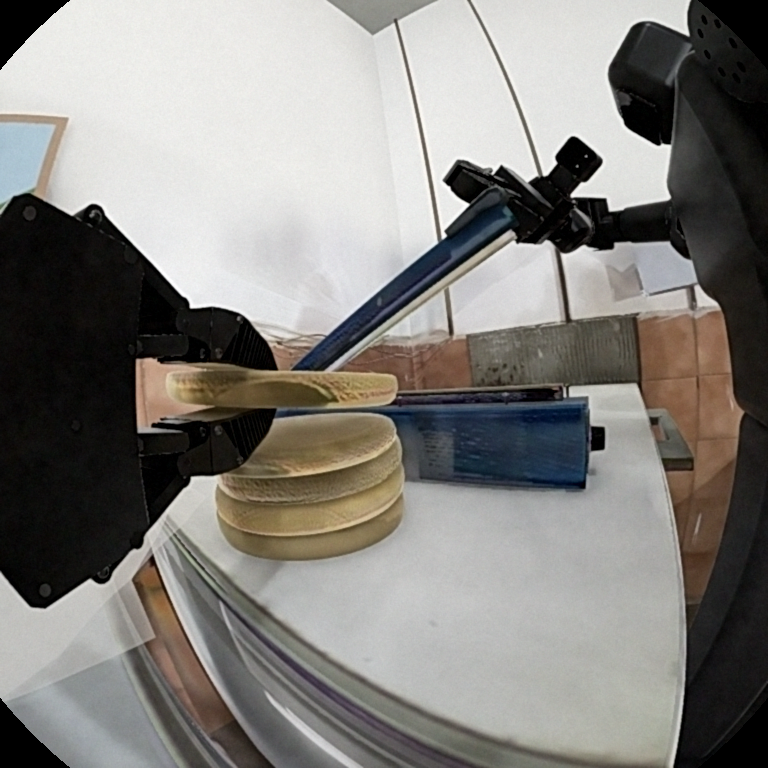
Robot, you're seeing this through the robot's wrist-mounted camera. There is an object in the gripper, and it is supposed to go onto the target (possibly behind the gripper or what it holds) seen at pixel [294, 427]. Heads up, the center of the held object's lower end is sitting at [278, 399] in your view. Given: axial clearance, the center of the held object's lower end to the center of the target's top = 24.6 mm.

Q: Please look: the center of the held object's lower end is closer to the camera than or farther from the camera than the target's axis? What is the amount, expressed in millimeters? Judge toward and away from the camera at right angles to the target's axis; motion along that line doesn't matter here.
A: Hard to tell from this view: somewhere between 37 mm closer and 17 mm closer. A closer look or another angle would help.
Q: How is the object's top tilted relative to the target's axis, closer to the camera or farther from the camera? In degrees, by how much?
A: 0 deg
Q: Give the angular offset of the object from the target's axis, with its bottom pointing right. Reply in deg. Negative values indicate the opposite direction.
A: -7
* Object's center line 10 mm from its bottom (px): [278, 383]
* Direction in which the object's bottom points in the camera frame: [-0.02, 1.00, 0.01]
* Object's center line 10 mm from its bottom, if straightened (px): [276, 383]
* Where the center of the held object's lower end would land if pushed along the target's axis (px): [283, 436]
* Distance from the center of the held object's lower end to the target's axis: 32 mm
